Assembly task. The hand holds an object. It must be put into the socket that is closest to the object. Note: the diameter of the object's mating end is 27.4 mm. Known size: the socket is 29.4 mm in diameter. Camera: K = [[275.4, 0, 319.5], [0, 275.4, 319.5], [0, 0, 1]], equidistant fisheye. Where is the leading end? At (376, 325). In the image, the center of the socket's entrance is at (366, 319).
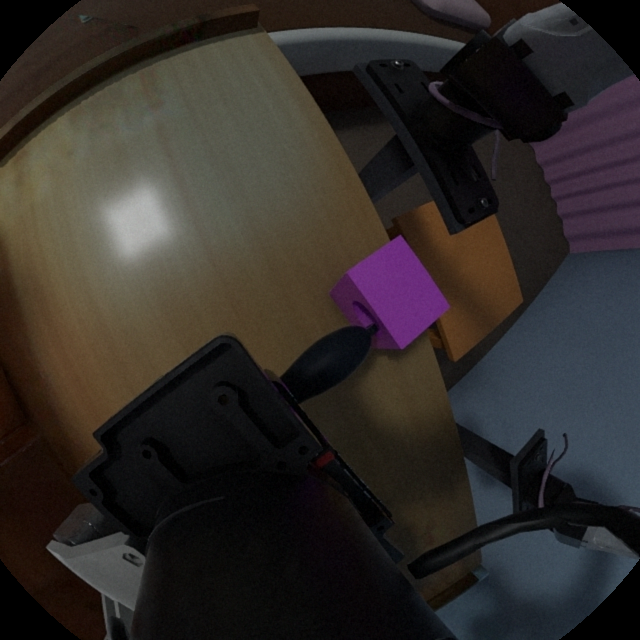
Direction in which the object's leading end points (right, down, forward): [0.80, -0.57, 0.20]
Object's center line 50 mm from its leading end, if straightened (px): (310, 376)
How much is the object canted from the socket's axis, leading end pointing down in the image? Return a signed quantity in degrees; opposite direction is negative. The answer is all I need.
0
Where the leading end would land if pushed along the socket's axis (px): (377, 325)
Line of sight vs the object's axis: 70 degrees
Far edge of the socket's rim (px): (362, 323)
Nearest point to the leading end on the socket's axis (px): (366, 319)
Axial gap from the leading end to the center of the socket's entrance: 0.7 mm
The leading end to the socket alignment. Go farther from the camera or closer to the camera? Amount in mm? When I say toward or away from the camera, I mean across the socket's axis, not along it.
Farther, 9.6 mm
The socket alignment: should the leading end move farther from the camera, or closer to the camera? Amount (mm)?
Farther, 9.6 mm
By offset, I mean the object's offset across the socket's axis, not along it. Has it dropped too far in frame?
Yes
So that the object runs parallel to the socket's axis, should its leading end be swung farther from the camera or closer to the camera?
Closer
